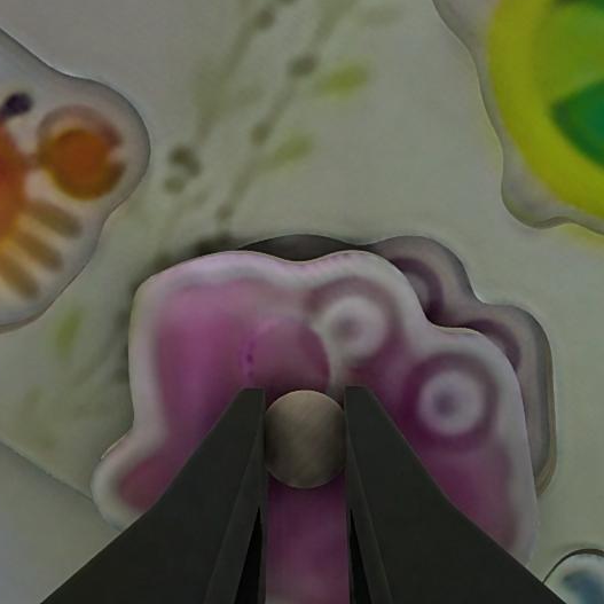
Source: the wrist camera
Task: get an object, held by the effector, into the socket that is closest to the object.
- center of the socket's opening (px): [372, 396]
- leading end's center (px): [319, 436]
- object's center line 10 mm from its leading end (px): [321, 461]
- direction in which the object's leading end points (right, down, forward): [-0.02, 0.00, 1.00]
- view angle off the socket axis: 30.3 deg
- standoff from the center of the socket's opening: 13.3 mm
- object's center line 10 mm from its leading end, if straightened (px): [323, 479]
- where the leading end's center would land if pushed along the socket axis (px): [313, 389]
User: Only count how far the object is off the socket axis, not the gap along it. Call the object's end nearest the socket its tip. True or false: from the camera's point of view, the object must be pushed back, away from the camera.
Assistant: True
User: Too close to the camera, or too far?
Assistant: Too close.
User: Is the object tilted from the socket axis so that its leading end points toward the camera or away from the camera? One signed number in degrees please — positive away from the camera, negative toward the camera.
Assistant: 14.4
